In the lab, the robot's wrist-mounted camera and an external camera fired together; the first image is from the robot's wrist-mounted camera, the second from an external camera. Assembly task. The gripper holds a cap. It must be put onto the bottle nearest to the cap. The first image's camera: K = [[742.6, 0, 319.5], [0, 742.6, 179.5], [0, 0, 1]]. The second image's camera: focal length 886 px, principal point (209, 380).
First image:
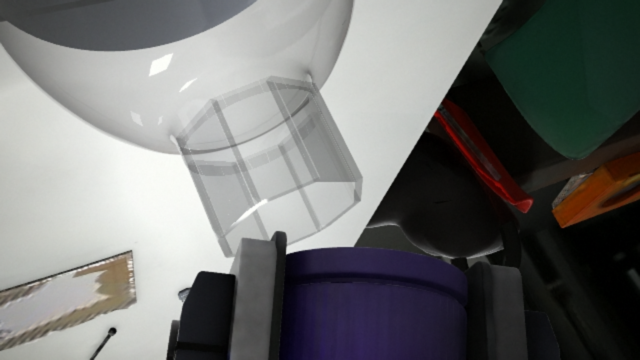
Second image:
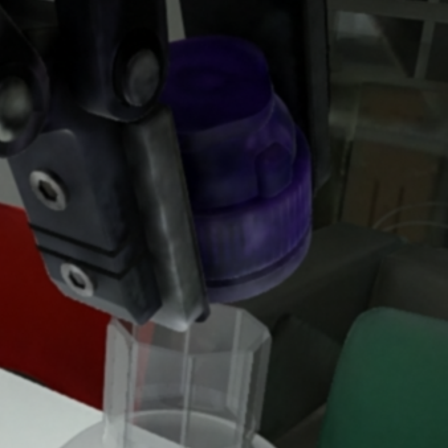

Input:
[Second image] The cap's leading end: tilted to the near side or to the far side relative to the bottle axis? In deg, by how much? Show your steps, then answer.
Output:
If it were straight, the cap would be seen about 75° from end-on
It's seen about 49° from end-on
Its tail end leans 75 - 49 = 26° to the near side, so its leading end points to the far side
=> Far side, 26 degrees

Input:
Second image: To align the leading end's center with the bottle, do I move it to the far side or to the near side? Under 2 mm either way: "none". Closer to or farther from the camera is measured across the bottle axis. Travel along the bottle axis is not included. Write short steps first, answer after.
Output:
The second image: leading end at (211, 235), bottle at (191, 325)
The first image: leading end at (365, 276), bottle at (293, 219)
Let g be the gap along the axis, d the offset away from the second image's camera, and s the offset to the right in the second image
s ≈ 1.9 mm
In the second image it looks 15.0 mm out along the axis: 0.93 g + 0.36 d = 15.0
In the first image it looks 6.6 mm across the axis (right is positive): 0.97 d + 0.24 s = 6.6
Solving: g = 13.7 mm, d = 6.3 mm
=> Near side
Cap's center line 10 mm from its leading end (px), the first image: (362, 340)
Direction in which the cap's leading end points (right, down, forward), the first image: [0.06, -0.92, 0.38]
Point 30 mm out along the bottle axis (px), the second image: (208, 139)
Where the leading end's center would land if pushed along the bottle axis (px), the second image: (204, 312)
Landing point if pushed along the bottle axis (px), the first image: (329, 203)
